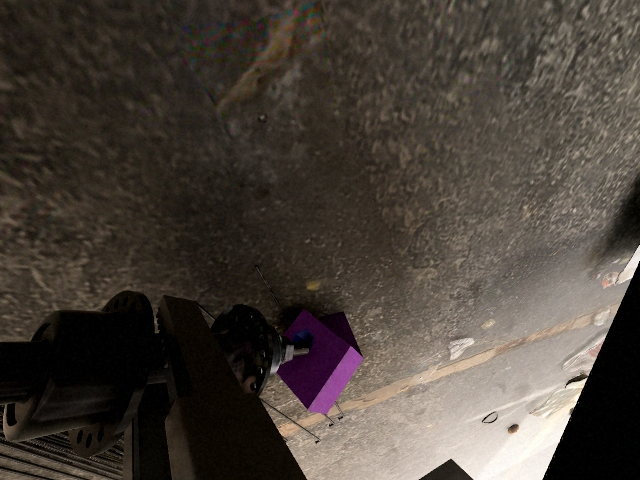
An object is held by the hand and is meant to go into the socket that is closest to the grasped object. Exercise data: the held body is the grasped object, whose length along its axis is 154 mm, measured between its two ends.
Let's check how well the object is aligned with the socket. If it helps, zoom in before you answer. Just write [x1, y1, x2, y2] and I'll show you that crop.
[240, 280, 360, 400]
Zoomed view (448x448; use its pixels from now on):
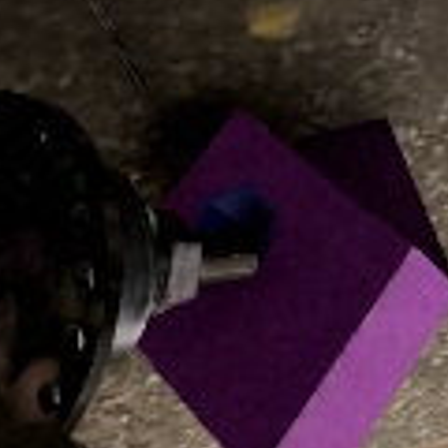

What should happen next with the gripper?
Swing the object's rear end 11° right and 15° up in the image, pivoting on its leading end. Shift the object 5 mm left and 6 mm up in the image. Then push it straight in.

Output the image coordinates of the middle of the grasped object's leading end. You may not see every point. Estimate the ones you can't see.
x=242, y=255

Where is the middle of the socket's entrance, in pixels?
x=233, y=229

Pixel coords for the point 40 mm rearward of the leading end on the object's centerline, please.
x=66, y=269

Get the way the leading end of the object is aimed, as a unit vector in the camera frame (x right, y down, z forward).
[0.53, 0.30, 0.79]

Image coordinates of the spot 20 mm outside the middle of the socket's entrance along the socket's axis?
x=182, y=194

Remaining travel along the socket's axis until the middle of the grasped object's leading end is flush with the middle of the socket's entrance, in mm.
7 mm

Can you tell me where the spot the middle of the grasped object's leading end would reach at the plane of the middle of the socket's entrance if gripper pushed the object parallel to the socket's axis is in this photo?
x=258, y=265
